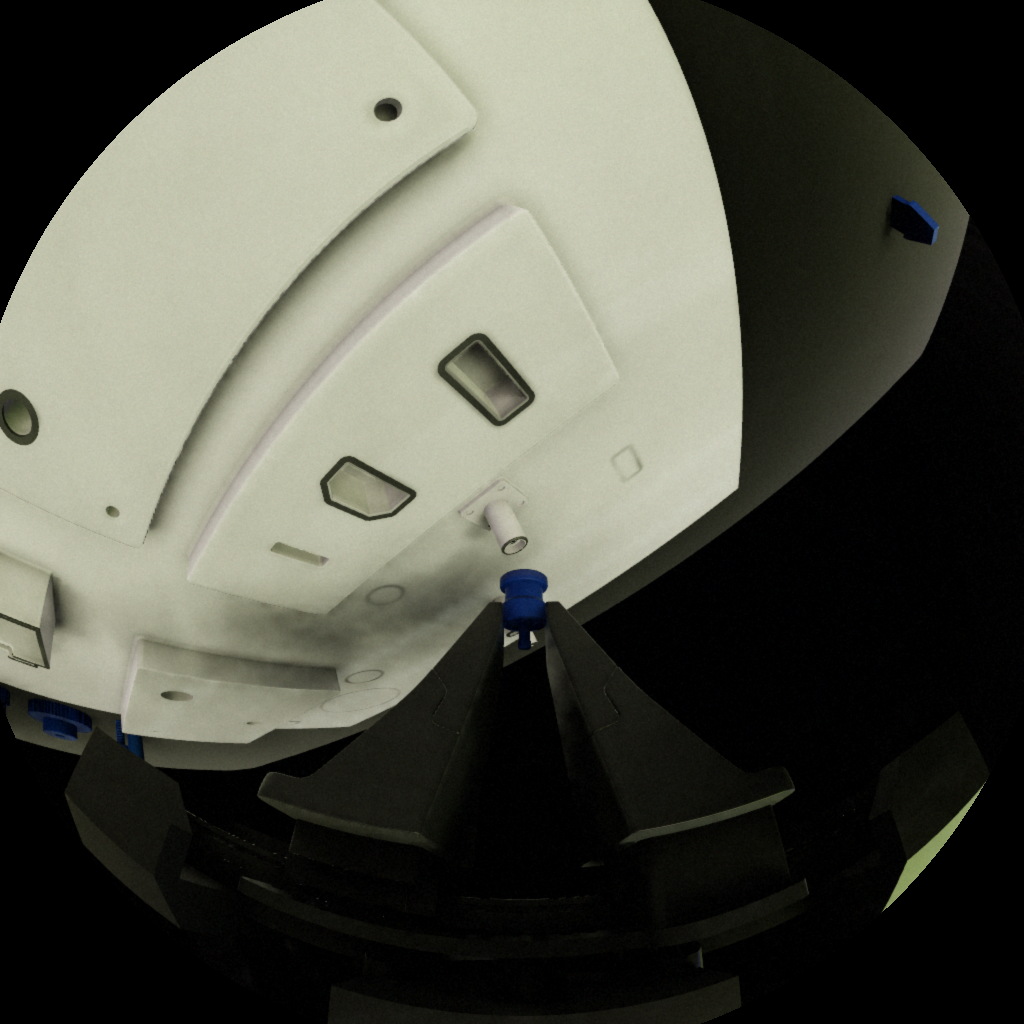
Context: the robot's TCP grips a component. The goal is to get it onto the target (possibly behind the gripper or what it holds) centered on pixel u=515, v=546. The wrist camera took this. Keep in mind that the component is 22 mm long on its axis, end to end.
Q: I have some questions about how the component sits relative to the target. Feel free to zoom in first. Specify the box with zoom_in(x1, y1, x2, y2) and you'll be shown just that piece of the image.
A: zoom_in(430, 470, 620, 660)
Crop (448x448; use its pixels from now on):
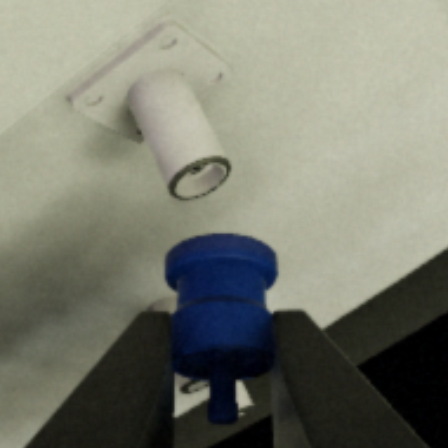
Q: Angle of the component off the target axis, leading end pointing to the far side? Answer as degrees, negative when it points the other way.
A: 6
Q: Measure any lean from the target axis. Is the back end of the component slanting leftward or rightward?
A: It slants leftward.
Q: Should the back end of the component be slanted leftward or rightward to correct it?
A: It should be slanted rightward.
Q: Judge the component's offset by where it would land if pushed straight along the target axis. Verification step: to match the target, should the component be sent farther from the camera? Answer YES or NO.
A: NO
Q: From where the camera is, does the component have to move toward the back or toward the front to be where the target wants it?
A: front
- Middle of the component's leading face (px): (220, 257)
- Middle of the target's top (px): (201, 181)
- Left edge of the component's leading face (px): (166, 263)
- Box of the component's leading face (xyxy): [164, 231, 277, 280]
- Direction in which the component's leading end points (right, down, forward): [0.00, -0.81, 0.59]
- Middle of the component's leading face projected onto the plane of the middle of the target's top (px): (200, 214)
